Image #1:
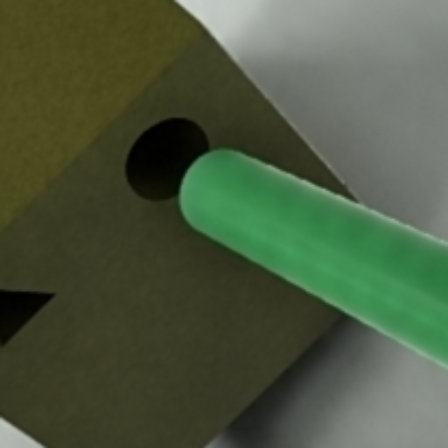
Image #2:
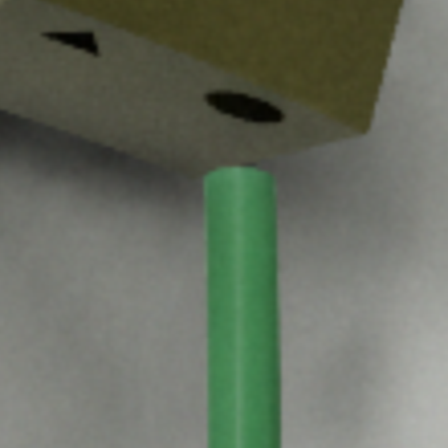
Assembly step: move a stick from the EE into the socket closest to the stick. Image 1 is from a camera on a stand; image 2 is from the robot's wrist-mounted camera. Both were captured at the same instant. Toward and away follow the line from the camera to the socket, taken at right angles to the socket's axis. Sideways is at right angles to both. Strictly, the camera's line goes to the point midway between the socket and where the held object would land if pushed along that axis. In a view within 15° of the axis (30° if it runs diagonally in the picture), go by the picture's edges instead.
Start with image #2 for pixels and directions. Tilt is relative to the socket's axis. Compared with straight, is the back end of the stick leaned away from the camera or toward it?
Toward the camera

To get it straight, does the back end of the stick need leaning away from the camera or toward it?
Away from the camera

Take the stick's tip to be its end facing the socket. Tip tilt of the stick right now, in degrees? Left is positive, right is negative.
+14°

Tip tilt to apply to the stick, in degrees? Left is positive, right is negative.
-14°

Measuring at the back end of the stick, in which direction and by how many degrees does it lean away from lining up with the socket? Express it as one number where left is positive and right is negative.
-14°

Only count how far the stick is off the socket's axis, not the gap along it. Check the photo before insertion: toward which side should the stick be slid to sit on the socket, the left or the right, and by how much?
The left, 1.7 mm
